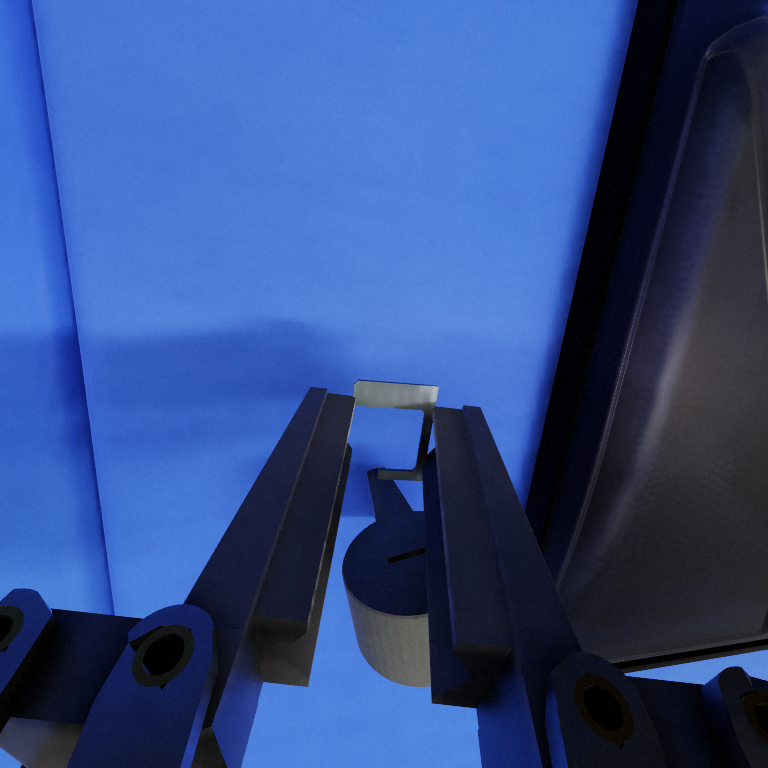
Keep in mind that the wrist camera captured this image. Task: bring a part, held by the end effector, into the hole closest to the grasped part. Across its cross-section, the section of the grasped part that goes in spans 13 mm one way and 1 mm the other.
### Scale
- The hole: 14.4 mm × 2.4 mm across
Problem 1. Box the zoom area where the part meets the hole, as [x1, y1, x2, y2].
[280, 330, 590, 640]
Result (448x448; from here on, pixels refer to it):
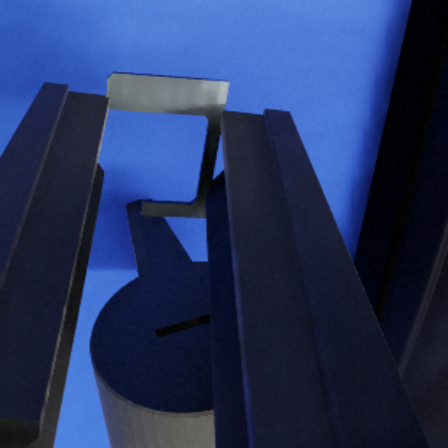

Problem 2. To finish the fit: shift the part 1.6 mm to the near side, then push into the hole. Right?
Not yet. Swing the part's rear end 15° left and 3° to the far side, pivoting on its leading end. Turn it 7° counterclockwise, as seen from its rear end. Then make that move, and slide it straight in.

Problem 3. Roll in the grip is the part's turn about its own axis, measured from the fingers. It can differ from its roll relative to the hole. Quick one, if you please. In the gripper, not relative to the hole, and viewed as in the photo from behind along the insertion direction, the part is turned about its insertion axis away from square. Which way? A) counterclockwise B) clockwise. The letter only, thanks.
A

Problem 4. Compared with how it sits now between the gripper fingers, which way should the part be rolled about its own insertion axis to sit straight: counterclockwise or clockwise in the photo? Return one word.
clockwise

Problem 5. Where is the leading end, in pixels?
[173, 215]

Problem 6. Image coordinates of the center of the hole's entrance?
[189, 324]

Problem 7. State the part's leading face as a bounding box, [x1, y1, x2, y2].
[140, 212, 206, 218]

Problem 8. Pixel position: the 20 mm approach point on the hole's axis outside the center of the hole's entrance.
[176, 242]

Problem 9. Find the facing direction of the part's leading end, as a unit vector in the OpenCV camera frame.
[-0.11, 0.94, 0.33]

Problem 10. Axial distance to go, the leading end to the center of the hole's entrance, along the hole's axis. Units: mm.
25.1 mm

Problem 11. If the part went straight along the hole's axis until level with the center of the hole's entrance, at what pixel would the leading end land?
[189, 318]
